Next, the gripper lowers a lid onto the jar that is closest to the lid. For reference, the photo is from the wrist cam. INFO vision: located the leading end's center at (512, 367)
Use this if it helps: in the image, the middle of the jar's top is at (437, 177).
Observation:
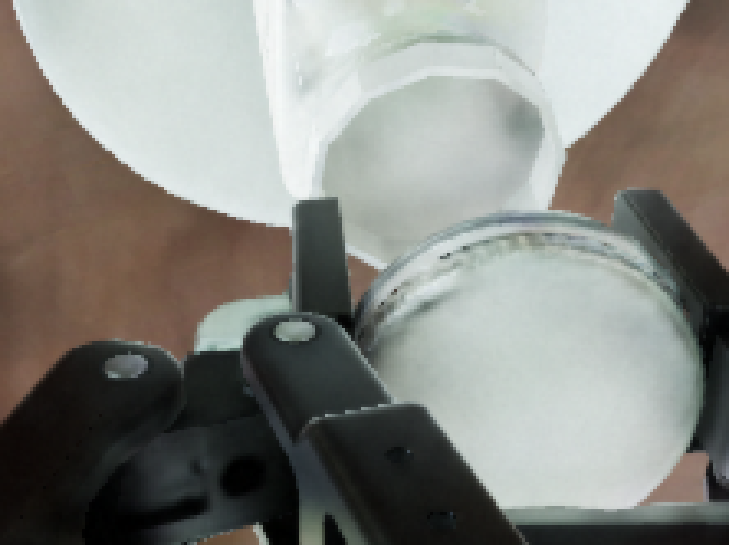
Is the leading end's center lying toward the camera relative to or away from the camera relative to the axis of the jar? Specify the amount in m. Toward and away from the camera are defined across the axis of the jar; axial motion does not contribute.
away, 0.0030 m
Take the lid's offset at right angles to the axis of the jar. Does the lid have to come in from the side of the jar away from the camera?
Yes
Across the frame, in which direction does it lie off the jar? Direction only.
right
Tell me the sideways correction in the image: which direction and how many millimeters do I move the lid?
Left, 1.7 mm
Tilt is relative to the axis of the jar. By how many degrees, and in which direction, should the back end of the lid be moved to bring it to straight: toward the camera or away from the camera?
16°, away from the camera
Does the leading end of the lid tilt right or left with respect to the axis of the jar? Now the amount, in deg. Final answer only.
0°
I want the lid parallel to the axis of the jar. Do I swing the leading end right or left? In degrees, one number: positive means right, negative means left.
0
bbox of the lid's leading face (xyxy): [337, 207, 689, 507]
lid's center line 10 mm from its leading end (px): (527, 412)
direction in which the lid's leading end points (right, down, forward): [-0.01, -0.48, 0.88]
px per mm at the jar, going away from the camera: 5.2
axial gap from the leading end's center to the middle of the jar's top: 0.0374 m
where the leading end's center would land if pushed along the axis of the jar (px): (452, 188)
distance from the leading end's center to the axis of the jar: 0.0034 m
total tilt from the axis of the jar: 16°
